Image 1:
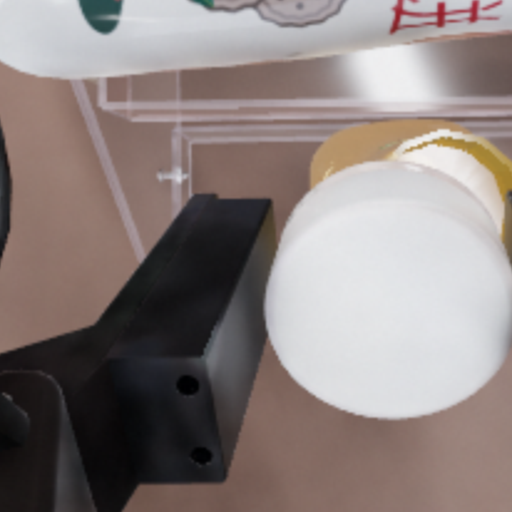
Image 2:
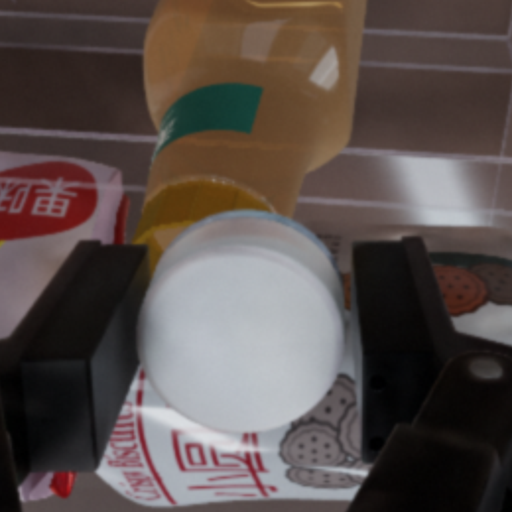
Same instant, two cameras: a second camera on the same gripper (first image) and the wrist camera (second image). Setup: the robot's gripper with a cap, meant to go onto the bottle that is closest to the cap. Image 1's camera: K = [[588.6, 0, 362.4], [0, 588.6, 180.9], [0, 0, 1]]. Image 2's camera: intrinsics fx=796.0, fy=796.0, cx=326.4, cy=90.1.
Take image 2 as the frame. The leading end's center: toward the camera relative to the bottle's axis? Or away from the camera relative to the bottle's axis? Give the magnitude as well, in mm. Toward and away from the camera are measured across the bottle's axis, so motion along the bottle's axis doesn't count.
Toward, 12.1 mm
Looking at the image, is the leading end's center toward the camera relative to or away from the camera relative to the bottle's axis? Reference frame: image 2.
Toward
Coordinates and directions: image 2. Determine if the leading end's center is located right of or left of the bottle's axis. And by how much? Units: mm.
Right, 11.1 mm
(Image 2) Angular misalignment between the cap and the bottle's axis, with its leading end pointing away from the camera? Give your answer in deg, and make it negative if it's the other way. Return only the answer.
25
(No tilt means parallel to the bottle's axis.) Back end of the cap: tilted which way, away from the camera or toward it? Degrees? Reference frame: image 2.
Toward the camera, 25°
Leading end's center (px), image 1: (390, 265)
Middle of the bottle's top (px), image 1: (449, 211)
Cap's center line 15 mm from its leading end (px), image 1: (391, 313)
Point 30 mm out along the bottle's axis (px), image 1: (490, 208)
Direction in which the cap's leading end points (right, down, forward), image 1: [0.03, -0.35, 0.94]
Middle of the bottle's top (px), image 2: (200, 272)
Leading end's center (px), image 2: (248, 299)
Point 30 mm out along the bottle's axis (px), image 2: (167, 394)
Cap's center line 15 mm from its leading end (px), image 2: (241, 338)
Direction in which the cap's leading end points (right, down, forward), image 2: [-0.02, -0.23, 0.97]
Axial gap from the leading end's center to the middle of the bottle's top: 13.3 mm
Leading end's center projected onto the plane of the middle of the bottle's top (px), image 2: (258, 248)
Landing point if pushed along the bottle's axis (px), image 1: (382, 260)
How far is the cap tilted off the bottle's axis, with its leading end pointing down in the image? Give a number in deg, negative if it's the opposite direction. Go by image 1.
-24
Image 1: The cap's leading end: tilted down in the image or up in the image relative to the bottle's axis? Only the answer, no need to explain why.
Up
